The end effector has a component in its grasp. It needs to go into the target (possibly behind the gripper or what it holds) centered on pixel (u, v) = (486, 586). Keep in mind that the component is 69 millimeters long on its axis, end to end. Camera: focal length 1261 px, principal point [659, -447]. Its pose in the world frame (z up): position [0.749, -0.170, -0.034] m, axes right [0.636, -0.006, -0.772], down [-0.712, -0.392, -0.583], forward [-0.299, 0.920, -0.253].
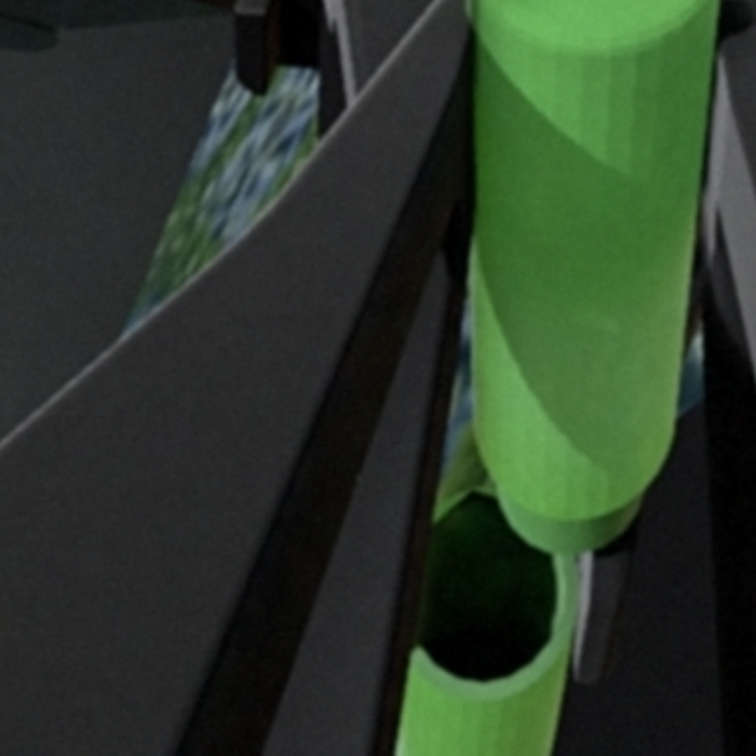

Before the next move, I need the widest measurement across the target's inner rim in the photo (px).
181 px
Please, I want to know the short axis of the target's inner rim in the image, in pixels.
156 px
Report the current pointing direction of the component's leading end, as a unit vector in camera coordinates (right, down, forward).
[-0.06, 0.89, 0.45]
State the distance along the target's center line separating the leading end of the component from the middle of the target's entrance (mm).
17.5 mm
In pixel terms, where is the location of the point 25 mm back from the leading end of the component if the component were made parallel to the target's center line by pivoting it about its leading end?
[601, 294]
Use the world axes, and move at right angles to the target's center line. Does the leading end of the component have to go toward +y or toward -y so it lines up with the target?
-y
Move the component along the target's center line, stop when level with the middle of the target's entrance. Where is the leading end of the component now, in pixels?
[553, 575]
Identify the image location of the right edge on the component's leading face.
[646, 478]
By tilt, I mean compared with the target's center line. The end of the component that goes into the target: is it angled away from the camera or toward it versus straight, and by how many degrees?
Away from the camera, 4°
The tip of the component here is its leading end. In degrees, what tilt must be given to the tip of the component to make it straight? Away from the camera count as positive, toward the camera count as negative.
-4°
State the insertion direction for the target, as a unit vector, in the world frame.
[-0.85, 0.00, -0.53]
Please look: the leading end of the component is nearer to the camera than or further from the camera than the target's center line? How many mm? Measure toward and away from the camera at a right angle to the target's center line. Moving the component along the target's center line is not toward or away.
Further, 1.9 mm
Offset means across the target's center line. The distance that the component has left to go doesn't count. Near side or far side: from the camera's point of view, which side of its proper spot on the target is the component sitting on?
Far side
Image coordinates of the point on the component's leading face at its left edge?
[497, 459]
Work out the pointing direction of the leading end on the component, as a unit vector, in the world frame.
[-0.80, 0.06, -0.59]
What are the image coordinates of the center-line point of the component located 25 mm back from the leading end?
[578, 309]
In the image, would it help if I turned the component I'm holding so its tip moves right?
No
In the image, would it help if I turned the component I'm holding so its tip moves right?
No
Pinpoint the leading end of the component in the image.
[571, 468]
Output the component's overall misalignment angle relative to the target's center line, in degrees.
6 degrees
